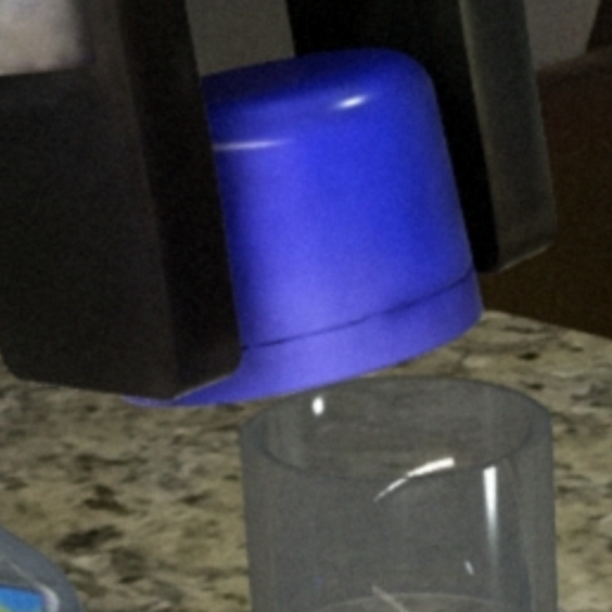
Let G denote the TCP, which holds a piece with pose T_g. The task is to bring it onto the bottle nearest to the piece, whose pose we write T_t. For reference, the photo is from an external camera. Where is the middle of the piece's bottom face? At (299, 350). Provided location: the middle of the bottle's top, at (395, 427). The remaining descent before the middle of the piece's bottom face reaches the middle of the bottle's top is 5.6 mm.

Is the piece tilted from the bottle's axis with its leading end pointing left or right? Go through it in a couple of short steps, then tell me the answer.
Leading end at (299, 350)
20 mm back along its center line: (246, 110)
If it were straight, that would be at (284, 110)
The difference has a component of 39.0 px left
At about 12.63 px/mm, that's 39.0 / 12.63 = 3.1 mm
Its back end leans asin(3.1 / 20) = 9° that way, so its leading end points right
=> Right

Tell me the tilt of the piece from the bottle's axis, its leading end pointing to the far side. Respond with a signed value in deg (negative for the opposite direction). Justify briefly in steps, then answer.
If it were straight, the piece would be seen about 71° from end-on
It's seen about 78° from end-on
Its back end leans 78 - 71 = 7° to the far side, so its leading end points to the near side
=> -7

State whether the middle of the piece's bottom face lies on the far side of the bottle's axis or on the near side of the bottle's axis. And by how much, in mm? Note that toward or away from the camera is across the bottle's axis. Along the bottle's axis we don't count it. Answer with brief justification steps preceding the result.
Leading end at (299, 350), bottle at (395, 427)
Gap along the axis ≈ 5.6 mm
Pushed straight on, it lands at (303, 415)
Its miss has a component of 16.8 px to the far side
Scale that way ≈ 4.24 px/mm
Offset = 16.8 / 4.24 = 4.0 mm
=> Far side, 4.0 mm

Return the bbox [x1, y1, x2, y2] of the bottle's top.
[239, 374, 552, 485]

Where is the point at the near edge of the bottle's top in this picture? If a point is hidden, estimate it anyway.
(401, 484)

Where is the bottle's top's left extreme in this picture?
(237, 435)

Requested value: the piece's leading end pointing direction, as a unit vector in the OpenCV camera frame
[0.21, 0.96, 0.21]

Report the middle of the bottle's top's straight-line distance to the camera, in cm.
22.7 cm
